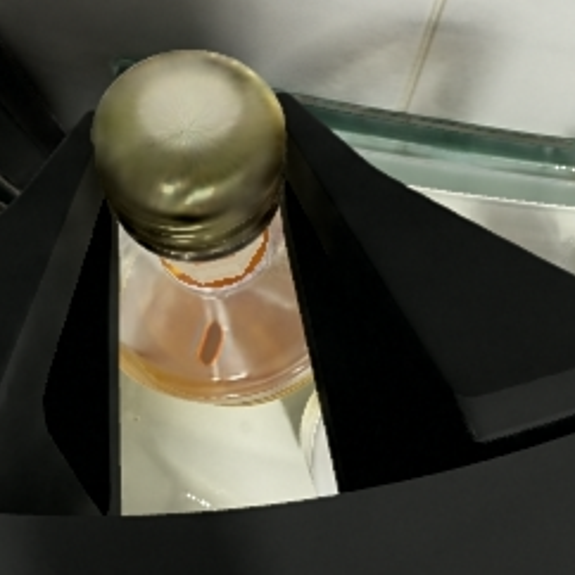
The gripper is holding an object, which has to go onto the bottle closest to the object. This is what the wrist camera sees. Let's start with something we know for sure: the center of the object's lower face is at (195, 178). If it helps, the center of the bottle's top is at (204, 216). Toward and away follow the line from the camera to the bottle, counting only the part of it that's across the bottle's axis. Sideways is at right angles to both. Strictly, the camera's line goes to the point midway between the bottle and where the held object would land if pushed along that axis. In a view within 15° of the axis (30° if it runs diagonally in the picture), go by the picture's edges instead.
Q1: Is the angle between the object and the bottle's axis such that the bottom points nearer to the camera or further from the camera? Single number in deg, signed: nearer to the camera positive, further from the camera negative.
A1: +1.3
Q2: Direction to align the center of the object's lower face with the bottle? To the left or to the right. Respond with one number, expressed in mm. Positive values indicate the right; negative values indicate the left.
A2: -1.0
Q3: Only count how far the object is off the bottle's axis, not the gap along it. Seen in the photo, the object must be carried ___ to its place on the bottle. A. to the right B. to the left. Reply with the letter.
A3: B
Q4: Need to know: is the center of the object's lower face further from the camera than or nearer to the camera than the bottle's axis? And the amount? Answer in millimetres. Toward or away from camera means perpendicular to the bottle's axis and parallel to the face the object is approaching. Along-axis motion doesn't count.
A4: 2.7 mm nearer
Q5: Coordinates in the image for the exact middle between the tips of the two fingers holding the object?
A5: (190, 130)
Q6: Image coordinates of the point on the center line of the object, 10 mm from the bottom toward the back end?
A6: (193, 155)
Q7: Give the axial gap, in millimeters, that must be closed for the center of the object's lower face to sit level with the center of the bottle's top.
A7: 32.4 mm
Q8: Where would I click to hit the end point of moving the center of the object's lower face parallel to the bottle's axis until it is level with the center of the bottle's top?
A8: (213, 226)
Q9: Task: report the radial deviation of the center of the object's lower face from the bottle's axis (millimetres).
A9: 2.9
